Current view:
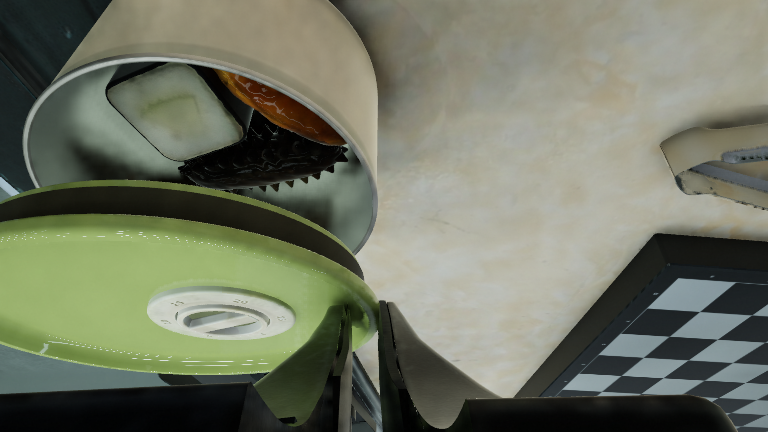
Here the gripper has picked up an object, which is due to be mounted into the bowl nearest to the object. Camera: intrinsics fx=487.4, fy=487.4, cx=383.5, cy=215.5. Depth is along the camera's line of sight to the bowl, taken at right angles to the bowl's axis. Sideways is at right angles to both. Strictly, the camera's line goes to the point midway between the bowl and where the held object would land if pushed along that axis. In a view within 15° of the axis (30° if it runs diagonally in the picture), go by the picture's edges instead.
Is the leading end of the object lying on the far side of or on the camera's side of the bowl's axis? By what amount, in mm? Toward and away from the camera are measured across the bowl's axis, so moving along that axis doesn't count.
Far side, 0.6 mm
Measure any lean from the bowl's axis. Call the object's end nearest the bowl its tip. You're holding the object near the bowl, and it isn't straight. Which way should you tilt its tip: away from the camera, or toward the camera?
away
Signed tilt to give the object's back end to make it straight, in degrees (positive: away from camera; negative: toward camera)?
-7°
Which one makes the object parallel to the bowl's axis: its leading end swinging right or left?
Right
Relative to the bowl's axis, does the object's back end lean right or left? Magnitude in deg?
Right, 7°
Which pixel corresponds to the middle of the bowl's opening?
[213, 202]
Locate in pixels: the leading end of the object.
[189, 278]
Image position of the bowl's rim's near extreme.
[252, 78]
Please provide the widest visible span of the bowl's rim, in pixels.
348 px
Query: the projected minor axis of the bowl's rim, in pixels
209 px
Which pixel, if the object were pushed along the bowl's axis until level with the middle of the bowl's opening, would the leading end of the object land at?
[213, 203]
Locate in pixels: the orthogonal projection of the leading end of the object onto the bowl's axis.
[189, 277]
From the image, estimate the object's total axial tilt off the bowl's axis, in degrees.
10°
